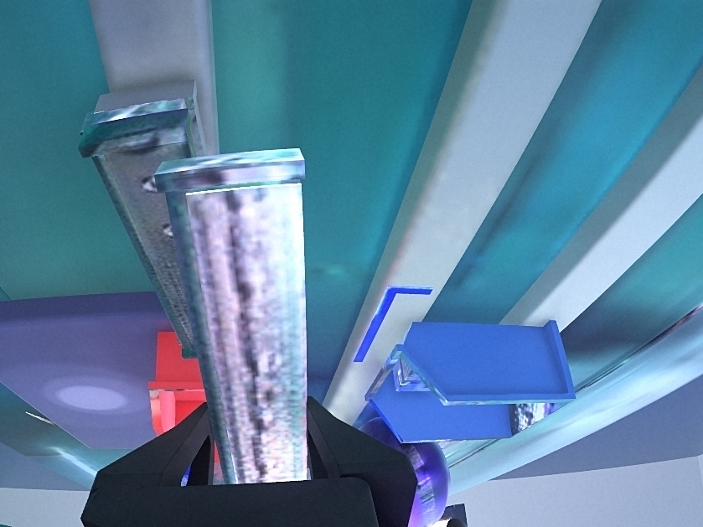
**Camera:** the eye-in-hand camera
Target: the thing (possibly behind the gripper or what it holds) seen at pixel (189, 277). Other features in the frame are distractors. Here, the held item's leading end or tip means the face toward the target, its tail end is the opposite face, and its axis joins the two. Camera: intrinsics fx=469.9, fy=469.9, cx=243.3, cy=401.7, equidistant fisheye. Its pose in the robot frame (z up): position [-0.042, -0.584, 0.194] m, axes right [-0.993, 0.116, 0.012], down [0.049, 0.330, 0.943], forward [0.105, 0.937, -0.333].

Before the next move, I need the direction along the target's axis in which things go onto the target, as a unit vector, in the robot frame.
[0.00, 0.00, -1.00]

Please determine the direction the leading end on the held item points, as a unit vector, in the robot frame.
[0.04, 0.44, -0.90]

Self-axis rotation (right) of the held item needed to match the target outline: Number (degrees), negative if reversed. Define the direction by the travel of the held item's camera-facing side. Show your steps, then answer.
Across its leading end, its midline runs from (206, 393) to (306, 386)
Matched to the target, that would run from (206, 393) to (306, 386)
So it's rolled about 0°
Answer: 0

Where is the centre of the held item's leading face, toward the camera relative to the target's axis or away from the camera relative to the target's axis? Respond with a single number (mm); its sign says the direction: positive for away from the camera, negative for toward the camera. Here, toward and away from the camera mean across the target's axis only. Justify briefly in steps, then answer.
Leading end at (256, 390), target at (189, 277)
Gap along the axis ≈ 69.6 mm
Pushed straight on, it lands at (252, 249)
Its miss has a component of 28.8 px toward the camera
Scale that way ≈ 1.22 px/mm
Offset = 28.8 / 1.22 = 23.6 mm
Answer: -23.6

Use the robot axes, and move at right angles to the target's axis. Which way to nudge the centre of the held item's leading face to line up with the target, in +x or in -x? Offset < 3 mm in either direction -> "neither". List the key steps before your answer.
Move right ≈ -30.4 mm, along [-0.99, 0.17, 0.00]
Move away from the camera ≈ 23.7 mm, along [0.17, 0.99, 0.00]
x: -30.4 × -0.99 + 23.7 × 0.17 = 34.1 mm
Answer: +x

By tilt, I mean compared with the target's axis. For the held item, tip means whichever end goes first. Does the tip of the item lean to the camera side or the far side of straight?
It leans to the far side, by 26°.

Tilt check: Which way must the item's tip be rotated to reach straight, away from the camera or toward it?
The tip must be rotated 26° toward the camera.

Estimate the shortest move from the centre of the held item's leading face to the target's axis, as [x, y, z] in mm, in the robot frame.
[34.0, 18.2, 0.0]

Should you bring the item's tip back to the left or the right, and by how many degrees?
The left, 2°

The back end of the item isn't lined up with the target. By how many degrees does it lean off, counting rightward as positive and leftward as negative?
-2°

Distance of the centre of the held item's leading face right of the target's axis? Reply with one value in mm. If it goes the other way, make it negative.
30.4
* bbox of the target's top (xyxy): [102, 142, 239, 351]
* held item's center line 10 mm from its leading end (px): (256, 408)
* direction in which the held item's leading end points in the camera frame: [0.00, -0.70, 0.72]
